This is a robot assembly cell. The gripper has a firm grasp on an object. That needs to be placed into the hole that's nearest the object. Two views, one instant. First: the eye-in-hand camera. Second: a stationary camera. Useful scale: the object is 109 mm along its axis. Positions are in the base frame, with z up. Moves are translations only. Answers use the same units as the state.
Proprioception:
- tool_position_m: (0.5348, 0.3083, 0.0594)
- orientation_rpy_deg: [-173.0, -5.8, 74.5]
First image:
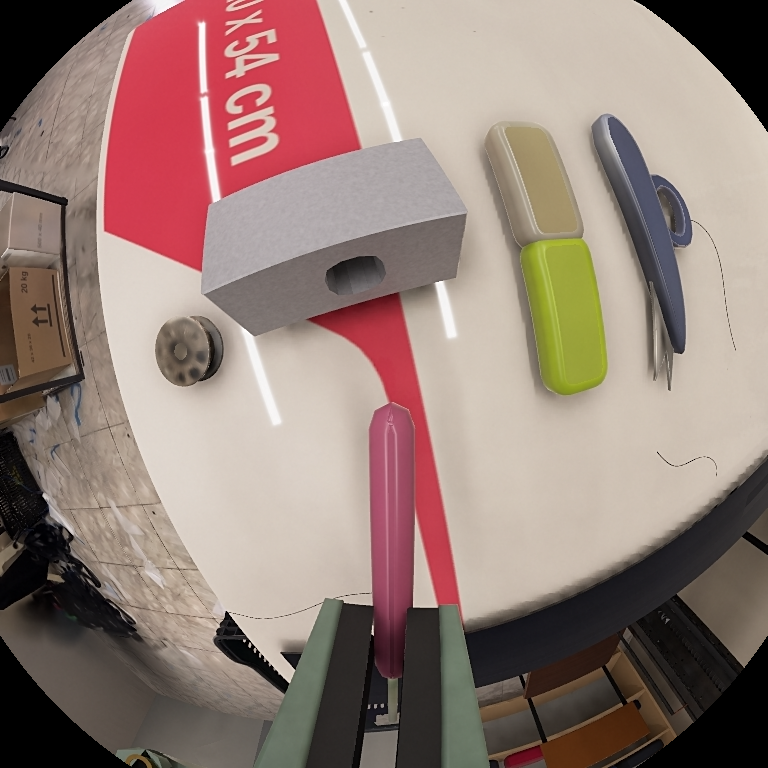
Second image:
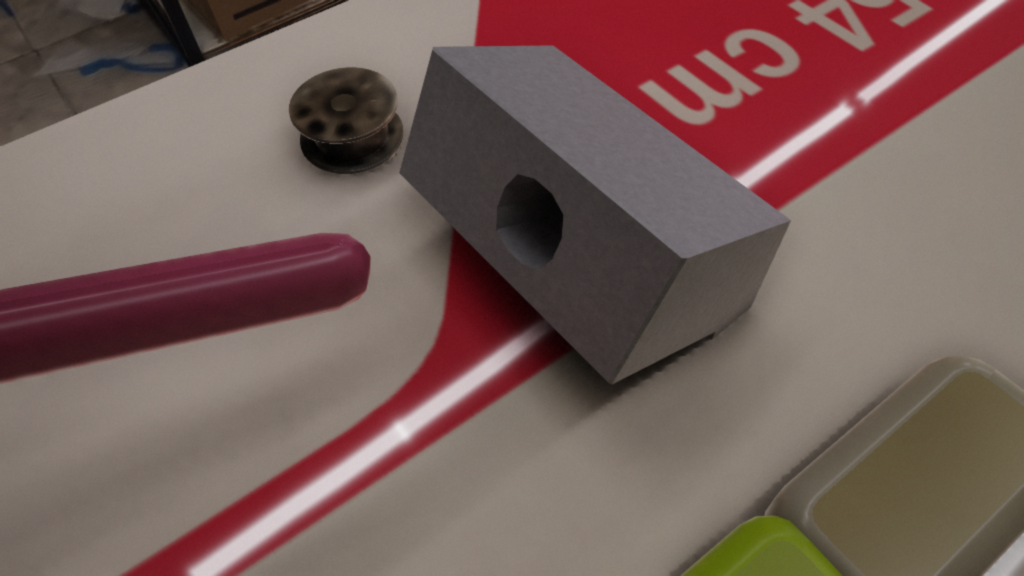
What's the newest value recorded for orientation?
[-173.0, -5.8, 74.5]
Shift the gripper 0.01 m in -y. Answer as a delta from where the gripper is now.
(0.0000, -0.0100, 0.0000)
